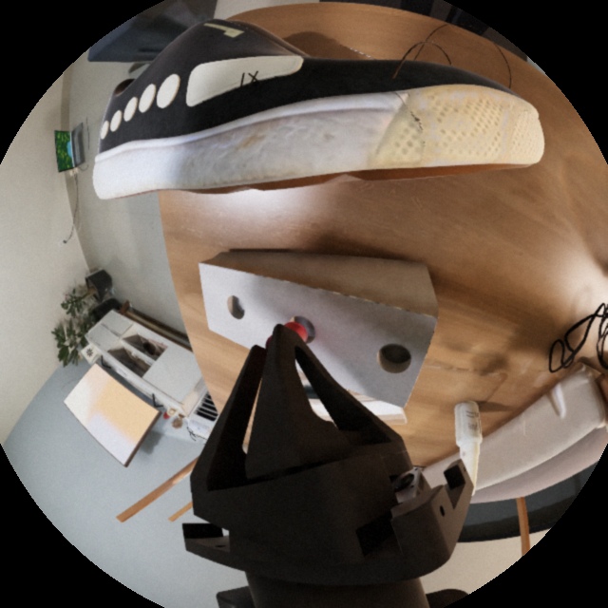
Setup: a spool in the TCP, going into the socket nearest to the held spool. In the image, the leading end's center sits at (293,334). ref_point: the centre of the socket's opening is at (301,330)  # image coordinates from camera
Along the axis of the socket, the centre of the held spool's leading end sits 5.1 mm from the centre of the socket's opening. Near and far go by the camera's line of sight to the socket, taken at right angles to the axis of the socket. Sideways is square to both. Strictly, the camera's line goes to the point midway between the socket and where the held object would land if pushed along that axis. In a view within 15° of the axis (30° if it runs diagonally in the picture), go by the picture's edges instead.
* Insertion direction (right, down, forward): [0.51, -0.35, 0.79]
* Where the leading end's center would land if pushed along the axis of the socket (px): (298,331)
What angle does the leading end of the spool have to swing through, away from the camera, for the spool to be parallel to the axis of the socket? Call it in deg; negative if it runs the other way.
-18.3
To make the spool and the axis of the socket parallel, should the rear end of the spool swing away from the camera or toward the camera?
Away
